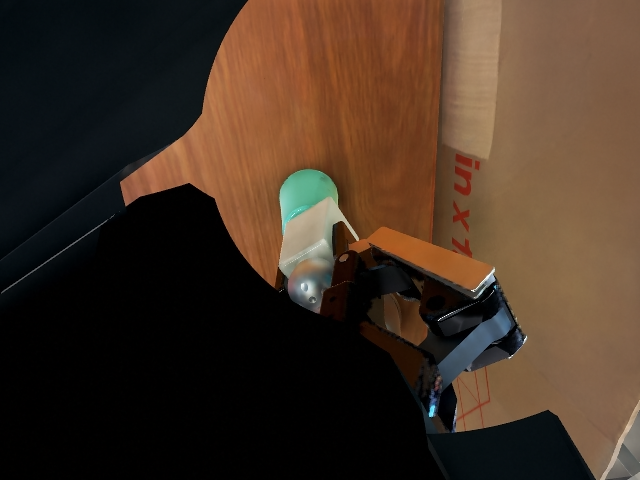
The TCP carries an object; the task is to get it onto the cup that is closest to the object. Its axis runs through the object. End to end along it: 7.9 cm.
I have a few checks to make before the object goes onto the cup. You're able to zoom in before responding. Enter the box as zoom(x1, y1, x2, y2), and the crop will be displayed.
zoom(200, 170, 400, 370)
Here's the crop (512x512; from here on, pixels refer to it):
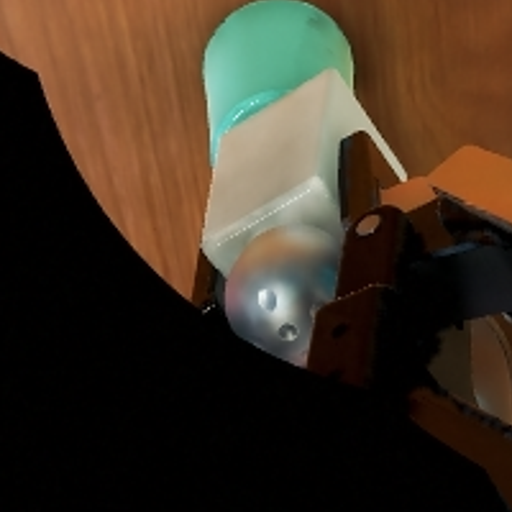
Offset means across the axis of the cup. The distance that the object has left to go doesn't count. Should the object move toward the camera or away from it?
away
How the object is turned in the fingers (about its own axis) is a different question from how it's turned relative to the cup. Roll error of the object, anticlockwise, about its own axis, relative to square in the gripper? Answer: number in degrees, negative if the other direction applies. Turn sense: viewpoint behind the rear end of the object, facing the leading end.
1
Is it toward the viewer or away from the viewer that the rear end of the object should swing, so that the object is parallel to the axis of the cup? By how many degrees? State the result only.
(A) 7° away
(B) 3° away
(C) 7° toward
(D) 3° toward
B
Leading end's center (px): (313, 155)
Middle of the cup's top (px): (285, 160)
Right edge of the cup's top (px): (358, 152)
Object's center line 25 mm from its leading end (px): (307, 198)
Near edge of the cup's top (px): (277, 92)
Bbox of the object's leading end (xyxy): [217, 63, 409, 240]
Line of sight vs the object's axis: 23°
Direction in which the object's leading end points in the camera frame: [0.06, -0.41, 0.91]
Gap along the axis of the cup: 5 mm
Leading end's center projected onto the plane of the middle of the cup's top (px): (312, 147)
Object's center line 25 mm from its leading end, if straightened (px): (320, 203)
